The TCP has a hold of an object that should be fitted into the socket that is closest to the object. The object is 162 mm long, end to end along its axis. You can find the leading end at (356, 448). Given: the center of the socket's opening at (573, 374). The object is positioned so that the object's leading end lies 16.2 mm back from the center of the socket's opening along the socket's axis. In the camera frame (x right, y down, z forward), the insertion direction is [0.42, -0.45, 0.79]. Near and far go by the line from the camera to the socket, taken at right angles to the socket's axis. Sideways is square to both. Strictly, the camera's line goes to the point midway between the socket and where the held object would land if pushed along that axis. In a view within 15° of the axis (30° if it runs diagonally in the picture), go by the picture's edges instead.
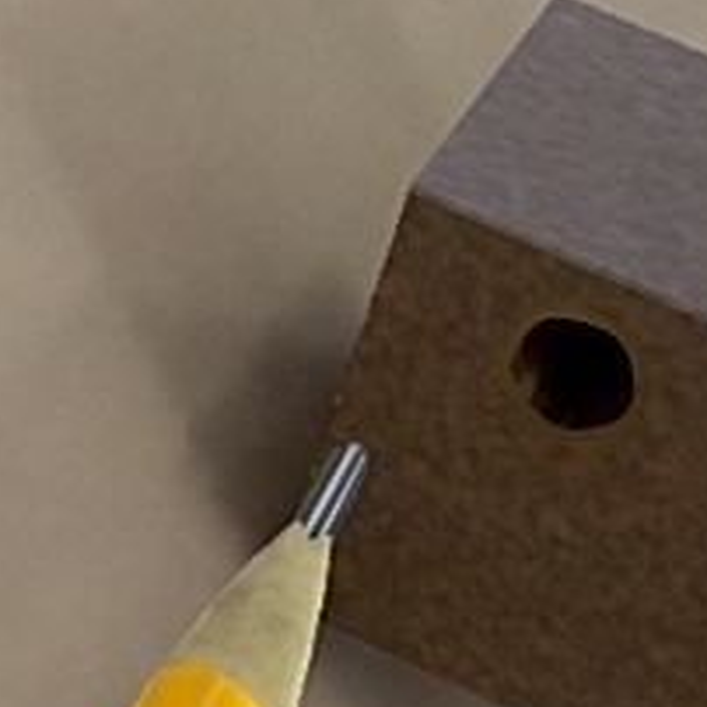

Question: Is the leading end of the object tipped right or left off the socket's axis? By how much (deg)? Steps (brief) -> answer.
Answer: Leading end at (356, 448)
20 mm back along its center line: (244, 660)
If it were straight, that would be at (219, 646)
The difference has a component of 28.1 px right
At about 20.45 px/mm, that's 28.1 / 20.45 = 1.4 mm
Its back end leans asin(1.4 / 20) = 4° that way, so its leading end points left
So: left, 4°
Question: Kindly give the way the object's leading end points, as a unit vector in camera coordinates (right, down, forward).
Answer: [0.36, -0.49, 0.80]
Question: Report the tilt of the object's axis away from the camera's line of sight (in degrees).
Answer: 36°
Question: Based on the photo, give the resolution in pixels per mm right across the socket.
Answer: 17.6
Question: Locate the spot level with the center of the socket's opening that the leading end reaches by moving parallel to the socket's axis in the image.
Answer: (451, 311)
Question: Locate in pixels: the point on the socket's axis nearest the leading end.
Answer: (486, 517)
